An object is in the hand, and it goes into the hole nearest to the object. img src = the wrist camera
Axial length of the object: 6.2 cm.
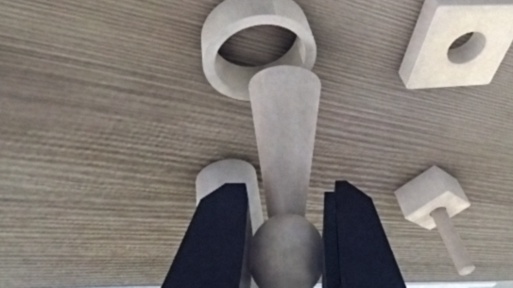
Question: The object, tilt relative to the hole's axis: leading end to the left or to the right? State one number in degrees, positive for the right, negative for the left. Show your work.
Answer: Leading end at [285, 85]
50 mm back along its center line: [286, 246]
If it were straight, that would be at [321, 227]
The difference has a component of 38.8 px to the left
At about 3.94 px/mm, that's 38.8 / 3.94 = 9.8 mm
Its rear end leans asin(9.8 / 50) = 11° that way, so its leading end points to the right
Final answer: 11
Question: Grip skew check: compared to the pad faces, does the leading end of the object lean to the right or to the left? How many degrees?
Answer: 2 degrees left
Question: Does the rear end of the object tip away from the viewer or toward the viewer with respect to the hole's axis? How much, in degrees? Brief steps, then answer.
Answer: If it were straight, the object would be seen about 46° from end-on
It's seen about 56° from end-on
Its rear end leans 56 - 46 = 10° away from the viewer, so its leading end points toward the viewer
Final answer: 10 degrees away
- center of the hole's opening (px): [261, 61]
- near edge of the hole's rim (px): [252, 26]
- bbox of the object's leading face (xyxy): [248, 64, 320, 104]
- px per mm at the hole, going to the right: 2.8
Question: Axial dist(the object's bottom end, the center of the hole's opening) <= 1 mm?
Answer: no
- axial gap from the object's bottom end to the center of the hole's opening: 13.8 mm
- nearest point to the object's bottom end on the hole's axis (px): [267, 88]
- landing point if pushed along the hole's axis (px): [278, 58]
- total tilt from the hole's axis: 15 degrees
